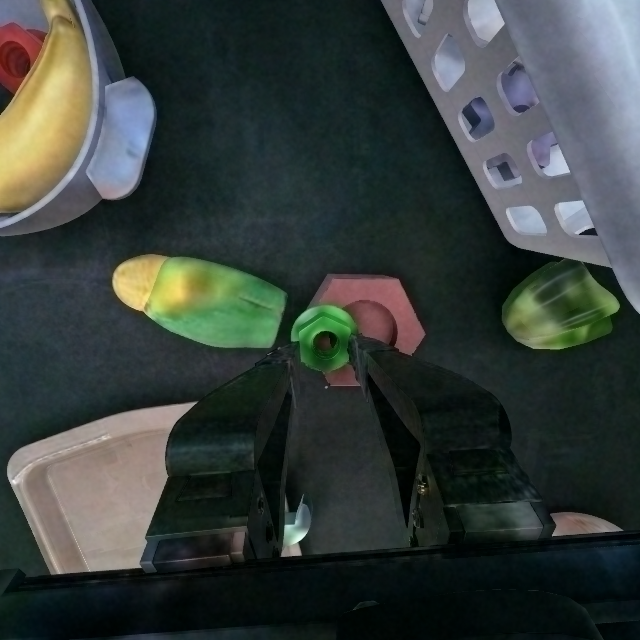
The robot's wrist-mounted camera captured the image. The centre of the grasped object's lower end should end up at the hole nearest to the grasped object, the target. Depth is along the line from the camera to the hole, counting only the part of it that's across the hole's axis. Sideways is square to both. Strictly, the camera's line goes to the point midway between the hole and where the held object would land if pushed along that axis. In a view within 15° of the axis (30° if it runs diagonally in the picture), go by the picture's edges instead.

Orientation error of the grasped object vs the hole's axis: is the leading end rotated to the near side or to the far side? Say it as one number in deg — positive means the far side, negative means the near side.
3

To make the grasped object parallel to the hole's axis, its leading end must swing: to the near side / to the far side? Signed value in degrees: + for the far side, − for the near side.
-3
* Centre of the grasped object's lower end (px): [324, 338]
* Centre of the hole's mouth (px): [363, 334]
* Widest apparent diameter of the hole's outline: 69 px
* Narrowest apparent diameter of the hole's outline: 66 px
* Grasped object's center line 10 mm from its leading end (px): [325, 343]
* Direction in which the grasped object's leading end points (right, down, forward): [-0.01, -0.17, 0.98]
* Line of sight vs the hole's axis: 18 degrees
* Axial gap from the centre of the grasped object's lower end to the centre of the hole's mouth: 1 mm
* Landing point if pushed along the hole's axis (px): [324, 337]
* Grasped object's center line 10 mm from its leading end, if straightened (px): [326, 343]
